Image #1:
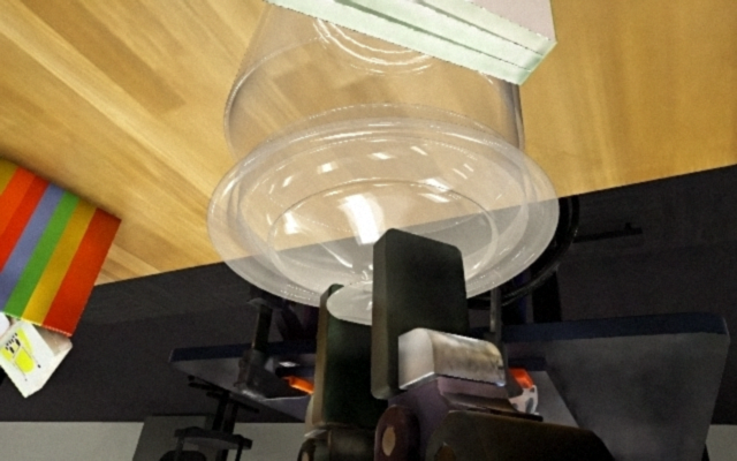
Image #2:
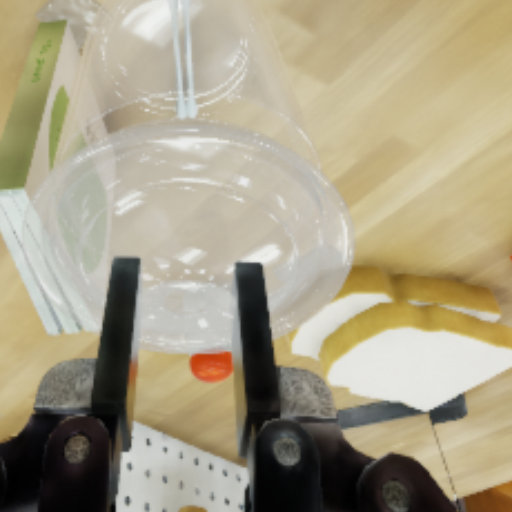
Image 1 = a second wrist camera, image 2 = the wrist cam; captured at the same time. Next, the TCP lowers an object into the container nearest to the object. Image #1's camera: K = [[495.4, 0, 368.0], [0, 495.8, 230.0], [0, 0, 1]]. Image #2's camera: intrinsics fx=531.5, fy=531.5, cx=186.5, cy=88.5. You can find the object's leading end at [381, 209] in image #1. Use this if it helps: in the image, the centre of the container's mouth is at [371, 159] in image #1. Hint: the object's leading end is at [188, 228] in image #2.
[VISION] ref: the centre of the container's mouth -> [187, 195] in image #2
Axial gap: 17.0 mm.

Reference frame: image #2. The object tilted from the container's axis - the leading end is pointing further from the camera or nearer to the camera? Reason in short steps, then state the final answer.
Leading end at [188, 228]
30 mm back along its center line: [186, 318]
If it were straight, that would be at [193, 325]
The difference has a component of 6.0 px nearer to the camera
At about 2.01 px/mm, that's 6.0 / 2.01 = 3.0 mm
Its rear end leans asin(3.0 / 30) = 6° that way, so its leading end points further from the camera
Answer: Further
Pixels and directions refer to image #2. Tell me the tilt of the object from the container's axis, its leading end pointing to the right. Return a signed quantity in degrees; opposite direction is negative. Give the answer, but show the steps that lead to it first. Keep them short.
Leading end at [188, 228]
30 mm back along its center line: [186, 318]
If it were straight, that would be at [193, 325]
The difference has a component of 7.1 px to the left
At about 3.92 px/mm, that's 7.1 / 3.92 = 1.8 mm
Its rear end leans asin(1.8 / 30) = 3° that way, so its leading end points to the right
Answer: 3
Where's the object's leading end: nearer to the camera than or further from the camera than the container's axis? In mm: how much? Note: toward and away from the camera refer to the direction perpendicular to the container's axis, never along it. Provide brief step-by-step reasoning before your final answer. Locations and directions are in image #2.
Image #2: leading end at [188, 228], container at [187, 195]
Image #1: leading end at [381, 209], container at [371, 159]
Let g be the gap along the axis, d the offset away from image #2's camera, and s the offset to the right in image #2
s ≈ -0.5 mm
In image #2 it looks 9.9 mm out along the axis: 0.76 g + 0.65 d = 9.9
In image #1 it looks 4.7 mm across the axis (right is positive): -0.94 d - 0.34 s = 4.7
Solving: g = 17.1 mm, d = -4.8 mm
Answer: 4.8 mm nearer
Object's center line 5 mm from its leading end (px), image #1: [381, 224]
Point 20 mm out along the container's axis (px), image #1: [364, 214]
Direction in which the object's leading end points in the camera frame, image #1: [-0.01, -0.84, 0.54]
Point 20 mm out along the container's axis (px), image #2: [190, 246]
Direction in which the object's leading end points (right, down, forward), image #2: [0.02, -0.54, 0.84]
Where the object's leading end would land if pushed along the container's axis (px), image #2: [185, 185]
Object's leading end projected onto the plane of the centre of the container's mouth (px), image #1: [385, 164]
